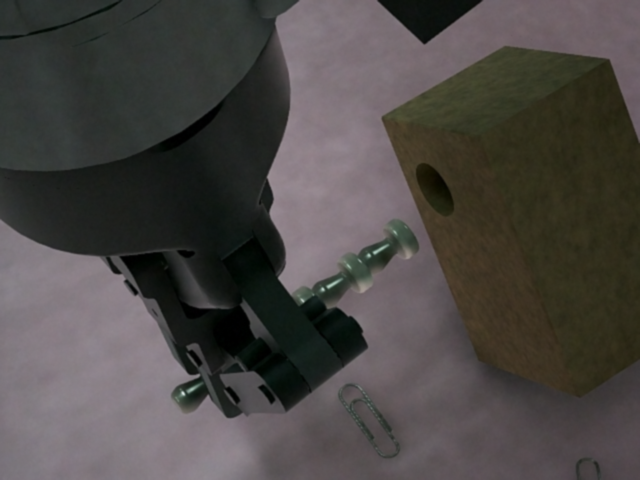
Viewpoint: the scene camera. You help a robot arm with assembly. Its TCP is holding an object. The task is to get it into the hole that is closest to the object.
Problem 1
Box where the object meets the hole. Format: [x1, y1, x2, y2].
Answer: [200, 50, 480, 330]
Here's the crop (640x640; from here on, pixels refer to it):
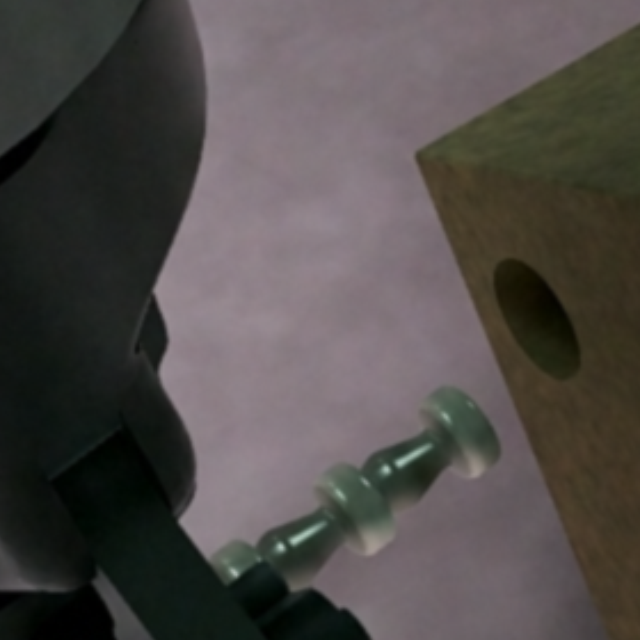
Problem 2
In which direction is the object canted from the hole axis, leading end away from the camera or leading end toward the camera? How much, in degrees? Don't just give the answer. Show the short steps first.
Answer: If it were straight, the object would be seen about 68° from end-on
It's seen about 74° from end-on
Its tail end leans 74 - 68 = 6° away from the camera, so its leading end points toward the camera
=> 6 deg toward
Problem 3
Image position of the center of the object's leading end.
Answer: (475, 419)
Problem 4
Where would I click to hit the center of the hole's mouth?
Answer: (536, 319)
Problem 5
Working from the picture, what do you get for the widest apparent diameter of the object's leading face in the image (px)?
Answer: 94
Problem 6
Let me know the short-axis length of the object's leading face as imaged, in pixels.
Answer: 26
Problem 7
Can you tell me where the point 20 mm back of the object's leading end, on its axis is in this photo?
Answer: (348, 514)
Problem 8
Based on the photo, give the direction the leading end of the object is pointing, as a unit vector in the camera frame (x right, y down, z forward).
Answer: [0.78, -0.57, 0.24]
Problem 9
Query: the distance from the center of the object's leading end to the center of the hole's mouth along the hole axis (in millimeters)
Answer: 13.7
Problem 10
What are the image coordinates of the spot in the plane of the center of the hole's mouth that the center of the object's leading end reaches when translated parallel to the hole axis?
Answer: (563, 366)
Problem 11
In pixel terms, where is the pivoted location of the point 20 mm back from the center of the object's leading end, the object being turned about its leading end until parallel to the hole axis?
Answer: (344, 498)
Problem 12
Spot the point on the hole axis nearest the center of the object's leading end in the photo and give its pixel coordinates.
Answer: (448, 372)
